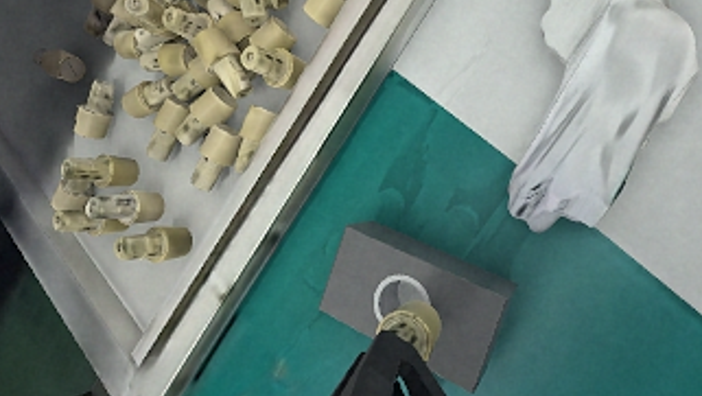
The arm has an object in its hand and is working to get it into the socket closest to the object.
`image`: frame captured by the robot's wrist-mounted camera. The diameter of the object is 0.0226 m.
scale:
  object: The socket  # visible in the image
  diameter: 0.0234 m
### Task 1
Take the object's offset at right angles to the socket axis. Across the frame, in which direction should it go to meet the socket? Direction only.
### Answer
left

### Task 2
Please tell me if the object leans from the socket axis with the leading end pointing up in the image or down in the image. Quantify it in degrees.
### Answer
up, 3 deg

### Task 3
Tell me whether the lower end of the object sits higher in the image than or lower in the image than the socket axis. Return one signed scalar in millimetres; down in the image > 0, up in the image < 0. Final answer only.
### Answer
3.1

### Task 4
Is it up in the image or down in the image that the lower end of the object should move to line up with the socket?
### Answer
up

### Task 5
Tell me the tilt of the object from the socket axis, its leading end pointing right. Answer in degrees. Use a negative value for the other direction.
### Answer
-3
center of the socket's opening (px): (401, 305)
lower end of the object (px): (418, 323)
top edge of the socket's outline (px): (401, 279)
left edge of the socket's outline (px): (378, 303)
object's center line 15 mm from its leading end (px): (407, 336)
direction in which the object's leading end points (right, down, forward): [0.31, 0.00, 0.95]
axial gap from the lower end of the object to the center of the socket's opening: 12.5 mm
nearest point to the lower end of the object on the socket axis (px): (390, 312)
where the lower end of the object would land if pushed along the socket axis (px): (427, 315)
